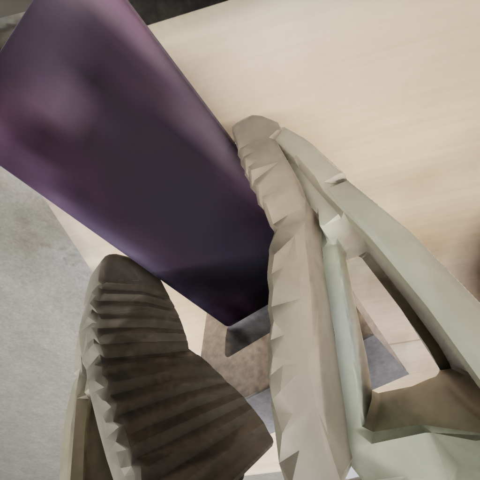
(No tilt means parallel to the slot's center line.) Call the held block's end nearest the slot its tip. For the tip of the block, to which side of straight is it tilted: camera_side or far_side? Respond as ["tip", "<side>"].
["tip", "far_side"]
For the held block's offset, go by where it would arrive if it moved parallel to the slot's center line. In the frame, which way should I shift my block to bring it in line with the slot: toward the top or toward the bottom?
bottom
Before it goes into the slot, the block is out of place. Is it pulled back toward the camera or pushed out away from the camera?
Pulled back
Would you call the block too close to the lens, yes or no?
Yes
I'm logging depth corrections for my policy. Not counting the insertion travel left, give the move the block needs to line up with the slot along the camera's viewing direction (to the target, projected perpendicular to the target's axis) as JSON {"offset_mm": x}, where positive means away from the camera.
{"offset_mm": 3.6}
